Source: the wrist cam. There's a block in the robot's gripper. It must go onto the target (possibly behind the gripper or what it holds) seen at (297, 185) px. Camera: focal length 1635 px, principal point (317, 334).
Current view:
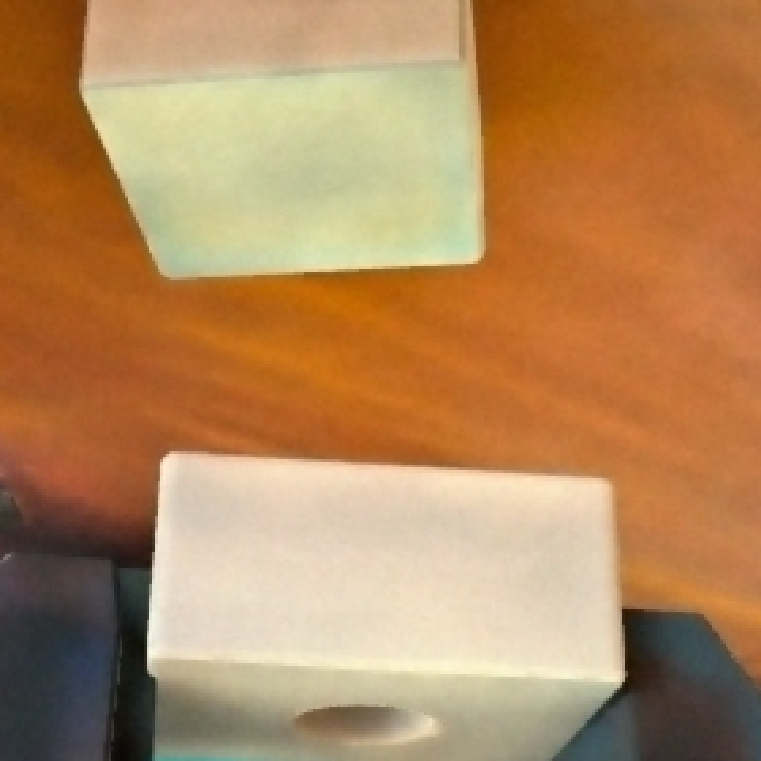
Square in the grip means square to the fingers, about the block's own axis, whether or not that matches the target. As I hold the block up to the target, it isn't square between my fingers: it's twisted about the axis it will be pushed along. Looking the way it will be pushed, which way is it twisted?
Counterclockwise
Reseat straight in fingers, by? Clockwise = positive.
+3°
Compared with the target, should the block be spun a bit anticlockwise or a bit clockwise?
anticlockwise
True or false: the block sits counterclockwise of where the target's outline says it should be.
False.
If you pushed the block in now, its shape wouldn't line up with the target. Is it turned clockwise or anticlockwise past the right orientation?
It's turned clockwise past it.
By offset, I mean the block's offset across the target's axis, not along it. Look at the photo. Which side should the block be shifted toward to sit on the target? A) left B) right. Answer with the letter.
A
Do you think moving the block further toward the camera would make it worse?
No
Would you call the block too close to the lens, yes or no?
No
